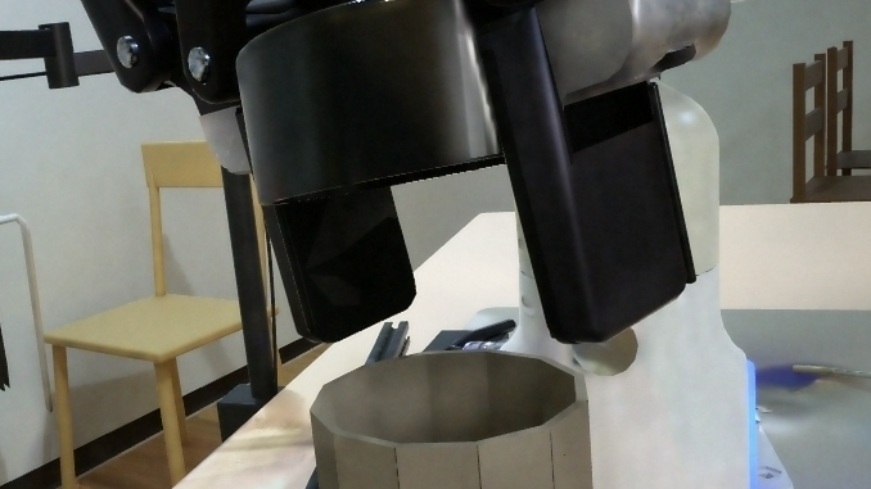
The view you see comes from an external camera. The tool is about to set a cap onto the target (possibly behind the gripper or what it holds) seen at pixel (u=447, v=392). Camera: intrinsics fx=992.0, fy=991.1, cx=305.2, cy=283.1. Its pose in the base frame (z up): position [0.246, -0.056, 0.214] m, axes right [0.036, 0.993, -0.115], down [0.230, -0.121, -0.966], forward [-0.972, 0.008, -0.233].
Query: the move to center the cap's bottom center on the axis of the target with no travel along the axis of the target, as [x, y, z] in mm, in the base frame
[-1.5, 1.2, 0.0]

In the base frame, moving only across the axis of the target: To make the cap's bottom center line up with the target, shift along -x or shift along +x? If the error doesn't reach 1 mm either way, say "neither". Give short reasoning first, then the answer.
Move right ≈ 1.0 mm, along [0.14, 0.99, 0.00]
Move farther from the camera ≈ 1.6 mm, along [-0.99, 0.14, 0.00]
x: 1.0 × 0.14 + 1.6 × -0.99 = -1.4 mm
Final answer: -x

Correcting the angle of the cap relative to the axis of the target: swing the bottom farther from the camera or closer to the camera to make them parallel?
Farther

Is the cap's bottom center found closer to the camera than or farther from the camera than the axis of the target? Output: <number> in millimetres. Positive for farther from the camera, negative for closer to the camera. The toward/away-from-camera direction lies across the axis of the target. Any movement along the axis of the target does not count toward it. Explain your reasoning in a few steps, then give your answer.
Bottom at (421, 183), target at (447, 392)
Gap along the axis ≈ 30.5 mm
Pushed straight on, it lands at (440, 396)
Its miss has a component of 4.1 px closer to the camera
Scale that way ≈ 2.5 px/mm
Offset = 4.1 / 2.5 = 1.6 mm
Final answer: -1.6

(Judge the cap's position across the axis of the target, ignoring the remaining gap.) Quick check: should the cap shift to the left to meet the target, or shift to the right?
It should shift to the right.

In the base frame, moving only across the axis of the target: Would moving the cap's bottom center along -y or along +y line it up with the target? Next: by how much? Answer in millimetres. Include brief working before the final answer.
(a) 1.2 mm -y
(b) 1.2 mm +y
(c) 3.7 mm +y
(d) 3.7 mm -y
Move right ≈ 1.0 mm, along [0.14, 0.99, 0.00]
Move farther from the camera ≈ 1.6 mm, along [-0.99, 0.14, 0.00]
y: 1.0 × 0.99 + 1.6 × 0.14 = 1.2 mm
Final answer: b

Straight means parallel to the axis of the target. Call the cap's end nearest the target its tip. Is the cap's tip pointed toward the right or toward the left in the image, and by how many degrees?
Toward the right, 3°

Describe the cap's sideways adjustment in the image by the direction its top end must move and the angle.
Right, 3°
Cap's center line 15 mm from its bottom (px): (405, 70)
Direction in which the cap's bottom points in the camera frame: [0.15, 0.99, 0.08]
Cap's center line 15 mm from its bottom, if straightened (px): (411, 69)
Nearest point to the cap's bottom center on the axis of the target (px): (429, 180)
